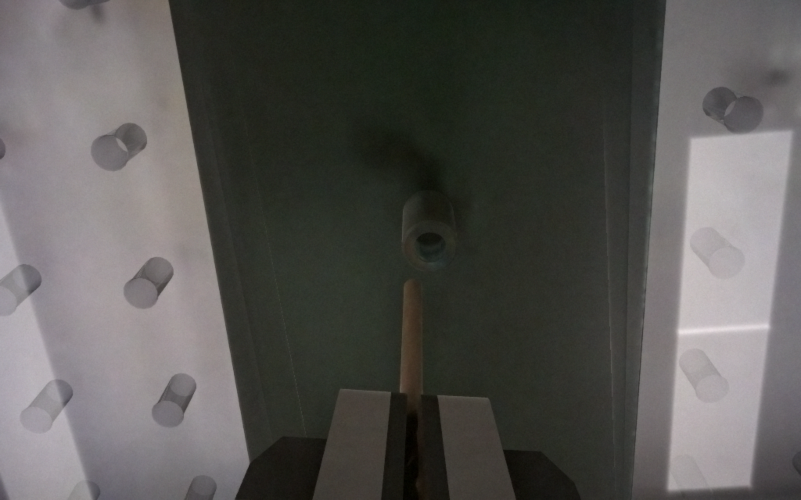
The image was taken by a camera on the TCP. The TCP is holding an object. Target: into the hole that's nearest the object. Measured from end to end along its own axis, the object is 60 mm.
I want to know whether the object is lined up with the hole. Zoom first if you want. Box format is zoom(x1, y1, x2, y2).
zoom(290, 210, 530, 450)
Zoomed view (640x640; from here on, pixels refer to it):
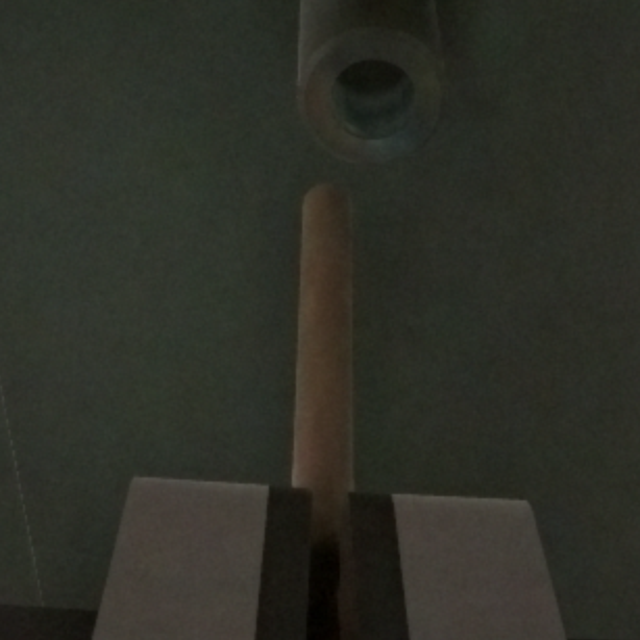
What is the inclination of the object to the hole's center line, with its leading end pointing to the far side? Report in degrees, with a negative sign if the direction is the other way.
-5
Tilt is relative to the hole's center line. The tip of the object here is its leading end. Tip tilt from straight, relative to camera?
5° toward the camera.
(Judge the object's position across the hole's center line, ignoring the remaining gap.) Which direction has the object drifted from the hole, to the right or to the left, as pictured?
It has drifted to the left.
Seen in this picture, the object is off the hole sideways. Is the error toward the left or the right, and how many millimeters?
Toward the left, 2.5 mm
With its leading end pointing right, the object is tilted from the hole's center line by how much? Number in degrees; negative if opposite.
1
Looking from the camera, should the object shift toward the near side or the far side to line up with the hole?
Near side
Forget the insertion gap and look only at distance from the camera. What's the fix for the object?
Move it toward the camera.
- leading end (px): (327, 202)
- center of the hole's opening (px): (372, 99)
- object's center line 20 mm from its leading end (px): (323, 442)
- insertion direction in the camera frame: [0.01, -0.38, 0.92]
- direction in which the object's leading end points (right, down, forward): [0.02, -0.47, 0.88]
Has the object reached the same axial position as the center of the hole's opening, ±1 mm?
no
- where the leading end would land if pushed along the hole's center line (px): (327, 167)
